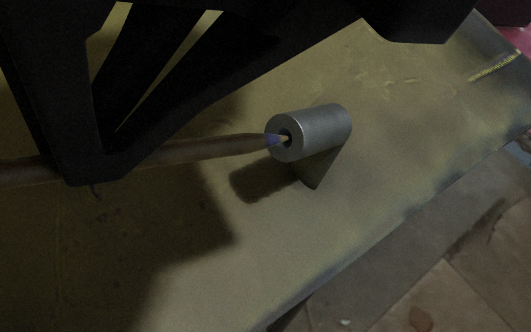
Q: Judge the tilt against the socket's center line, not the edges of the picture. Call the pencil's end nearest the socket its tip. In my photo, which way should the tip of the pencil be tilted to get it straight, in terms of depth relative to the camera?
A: Away from the camera
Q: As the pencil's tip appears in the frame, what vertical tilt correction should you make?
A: Tip tilted up
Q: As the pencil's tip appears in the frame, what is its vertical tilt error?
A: Tip tilted down
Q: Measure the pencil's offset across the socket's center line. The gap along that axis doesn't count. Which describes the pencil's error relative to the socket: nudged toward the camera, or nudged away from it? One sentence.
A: It's nudged toward the camera.
